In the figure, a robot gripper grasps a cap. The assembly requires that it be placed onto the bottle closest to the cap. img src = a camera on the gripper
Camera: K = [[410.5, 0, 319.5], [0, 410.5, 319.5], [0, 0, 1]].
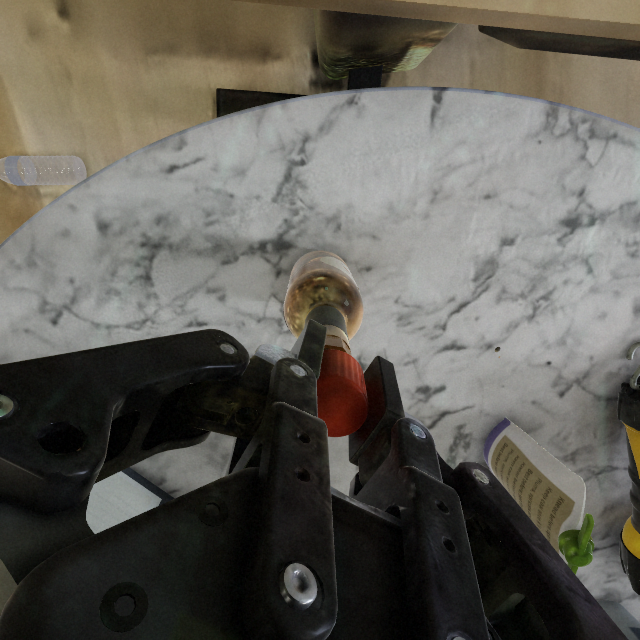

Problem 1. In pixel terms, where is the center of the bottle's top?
(329, 365)
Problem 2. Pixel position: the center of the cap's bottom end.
(332, 377)
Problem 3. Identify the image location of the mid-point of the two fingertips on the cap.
(337, 361)
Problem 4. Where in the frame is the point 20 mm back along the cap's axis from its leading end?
(330, 410)
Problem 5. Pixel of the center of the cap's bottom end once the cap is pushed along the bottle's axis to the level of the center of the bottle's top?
(330, 357)
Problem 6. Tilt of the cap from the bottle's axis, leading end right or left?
right
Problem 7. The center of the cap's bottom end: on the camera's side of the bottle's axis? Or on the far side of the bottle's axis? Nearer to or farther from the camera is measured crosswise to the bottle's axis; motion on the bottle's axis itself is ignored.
camera's side
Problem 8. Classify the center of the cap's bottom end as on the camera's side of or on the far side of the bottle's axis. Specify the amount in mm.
camera's side, 4 mm
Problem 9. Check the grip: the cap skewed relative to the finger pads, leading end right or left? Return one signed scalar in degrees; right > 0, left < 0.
-1
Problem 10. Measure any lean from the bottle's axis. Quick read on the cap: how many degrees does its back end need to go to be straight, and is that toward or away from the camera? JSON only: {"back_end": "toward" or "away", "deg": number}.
{"back_end": "toward", "deg": 6}
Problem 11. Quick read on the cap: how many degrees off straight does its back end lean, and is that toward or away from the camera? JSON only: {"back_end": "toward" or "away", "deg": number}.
{"back_end": "away", "deg": 6}
